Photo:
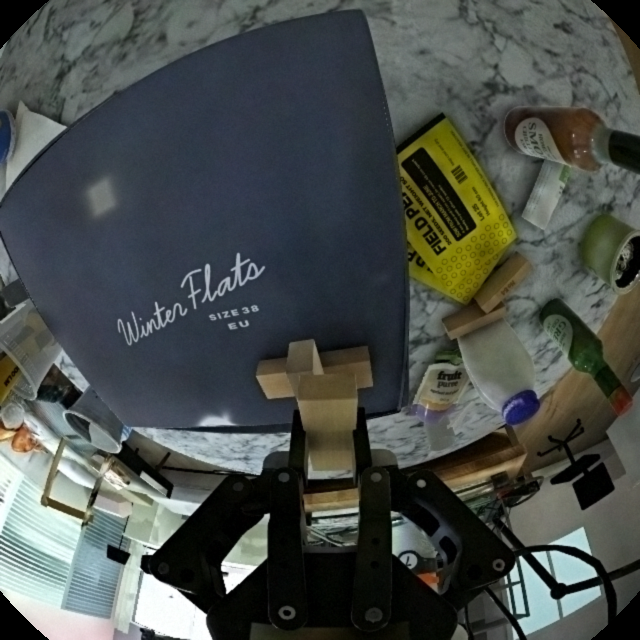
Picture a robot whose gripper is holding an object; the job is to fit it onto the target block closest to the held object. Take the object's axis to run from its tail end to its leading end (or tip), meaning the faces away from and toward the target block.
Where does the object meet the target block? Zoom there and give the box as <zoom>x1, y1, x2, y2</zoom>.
<zoom>260, 280, 450, 470</zoom>
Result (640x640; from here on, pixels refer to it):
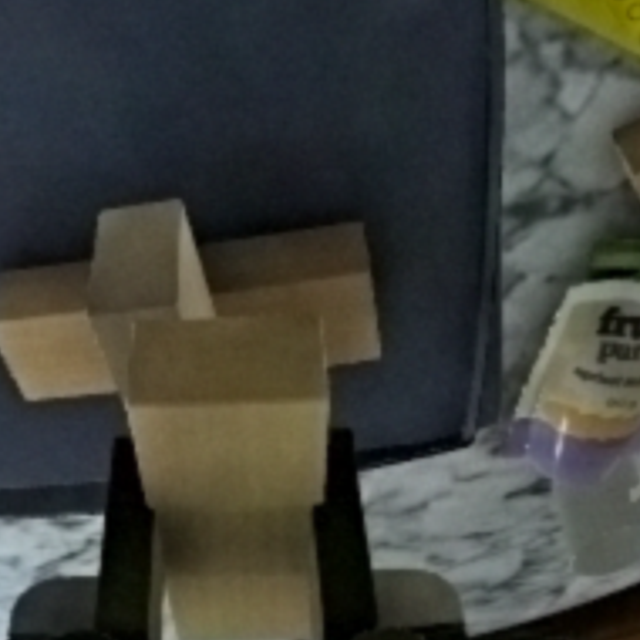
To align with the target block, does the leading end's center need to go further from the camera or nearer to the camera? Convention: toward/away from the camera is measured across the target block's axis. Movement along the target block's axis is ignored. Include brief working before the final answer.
Leading end at (237, 470), target block at (184, 450)
Gap along the axis ≈ 12.5 mm
Pushed straight on, it lands at (236, 410)
Its miss has a component of 40.6 px nearer to the camera
Scale that way ≈ 3.38 px/mm
Offset = 40.6 / 3.38 = 12.0 mm
Final answer: Further
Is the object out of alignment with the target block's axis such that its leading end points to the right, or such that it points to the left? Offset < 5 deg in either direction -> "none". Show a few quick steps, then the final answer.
Leading end at (237, 470)
10 mm back along its center line: (238, 523)
If it were straight, that would be at (238, 522)
The difference has a component of 0.2 px to the right
At about 6.47 px/mm, that's 0.2 / 6.47 = 0.0 mm
Its tail end leans asin(0.0 / 10) = 0° that way
Final answer: none
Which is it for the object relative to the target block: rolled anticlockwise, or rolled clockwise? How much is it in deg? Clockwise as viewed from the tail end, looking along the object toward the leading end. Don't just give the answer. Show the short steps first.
Across its leading end, its midline runs from (159, 472) to (315, 467)
Matched to the target block, that would run from (161, 478) to (315, 460)
So it's rolled about 8° clockwise
Final answer: 8 deg clockwise
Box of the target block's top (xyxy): [92, 308, 255, 551]
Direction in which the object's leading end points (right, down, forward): [0.01, -0.60, 0.80]
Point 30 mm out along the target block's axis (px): (179, 598)
